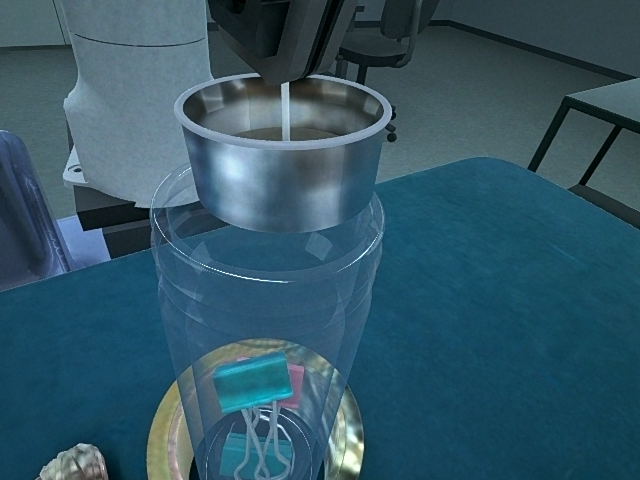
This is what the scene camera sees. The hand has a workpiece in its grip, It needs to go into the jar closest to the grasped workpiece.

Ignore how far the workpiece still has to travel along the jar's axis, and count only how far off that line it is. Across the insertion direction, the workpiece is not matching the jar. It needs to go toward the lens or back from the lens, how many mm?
Toward the lens, 4.5 mm.

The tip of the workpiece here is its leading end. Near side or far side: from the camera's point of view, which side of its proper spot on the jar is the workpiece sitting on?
Far side

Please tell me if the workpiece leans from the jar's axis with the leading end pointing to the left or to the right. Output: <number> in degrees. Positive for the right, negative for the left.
+4

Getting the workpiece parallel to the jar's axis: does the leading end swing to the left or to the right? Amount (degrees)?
left, 4°

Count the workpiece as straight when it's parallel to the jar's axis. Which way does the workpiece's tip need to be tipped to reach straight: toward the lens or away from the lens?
Away from the lens, by 2°.

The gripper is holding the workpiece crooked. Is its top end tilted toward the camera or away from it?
away
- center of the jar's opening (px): (273, 198)
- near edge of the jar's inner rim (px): (267, 270)
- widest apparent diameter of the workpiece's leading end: 177 px
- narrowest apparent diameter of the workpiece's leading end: 88 px
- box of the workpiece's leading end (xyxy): [196, 145, 373, 233]
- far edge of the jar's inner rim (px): (277, 150)
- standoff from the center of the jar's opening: 0.27 cm
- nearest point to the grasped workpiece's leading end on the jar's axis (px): (273, 189)
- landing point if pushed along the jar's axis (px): (286, 190)
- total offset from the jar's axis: 0.57 cm
